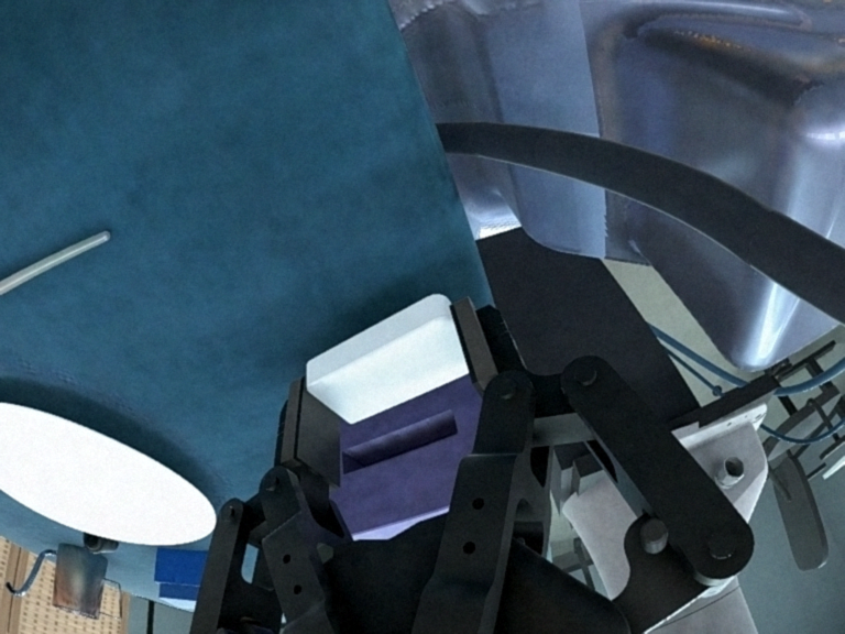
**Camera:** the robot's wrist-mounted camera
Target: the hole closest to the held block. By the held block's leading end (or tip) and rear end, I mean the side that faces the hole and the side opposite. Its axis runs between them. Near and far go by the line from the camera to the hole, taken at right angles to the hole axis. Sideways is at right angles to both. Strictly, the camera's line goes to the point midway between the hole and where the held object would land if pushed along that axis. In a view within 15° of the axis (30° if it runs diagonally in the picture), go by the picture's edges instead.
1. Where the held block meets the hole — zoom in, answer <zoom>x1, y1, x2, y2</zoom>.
<zoom>170, 210, 570, 610</zoom>
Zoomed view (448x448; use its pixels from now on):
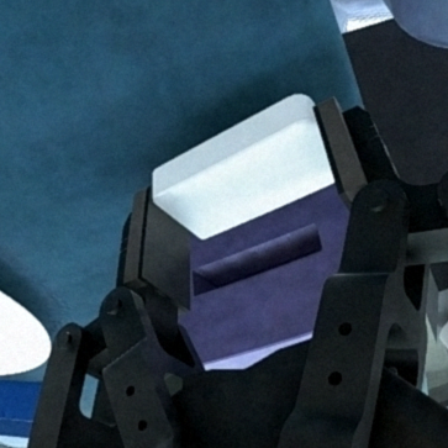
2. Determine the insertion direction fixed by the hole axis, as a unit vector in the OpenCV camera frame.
[0.42, 0.61, 0.67]
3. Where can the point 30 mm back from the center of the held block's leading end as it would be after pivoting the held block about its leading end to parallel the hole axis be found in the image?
(225, 144)
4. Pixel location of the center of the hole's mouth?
(253, 261)
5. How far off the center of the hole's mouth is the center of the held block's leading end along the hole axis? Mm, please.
31.2 mm
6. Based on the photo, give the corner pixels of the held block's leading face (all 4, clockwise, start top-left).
(199, 213), (342, 147), (352, 175), (202, 241)
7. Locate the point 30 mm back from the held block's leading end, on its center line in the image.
(224, 146)
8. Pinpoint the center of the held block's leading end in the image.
(271, 196)
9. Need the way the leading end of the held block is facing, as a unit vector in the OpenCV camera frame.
[0.43, 0.59, 0.68]
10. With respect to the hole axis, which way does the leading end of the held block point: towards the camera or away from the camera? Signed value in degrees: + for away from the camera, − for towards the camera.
0.5
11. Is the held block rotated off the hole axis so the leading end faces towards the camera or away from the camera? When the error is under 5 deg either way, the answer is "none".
none
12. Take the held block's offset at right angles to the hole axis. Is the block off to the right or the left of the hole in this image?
The right
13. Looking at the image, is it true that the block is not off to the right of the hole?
No
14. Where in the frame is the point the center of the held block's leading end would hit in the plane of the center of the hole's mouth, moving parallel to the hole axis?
(307, 236)
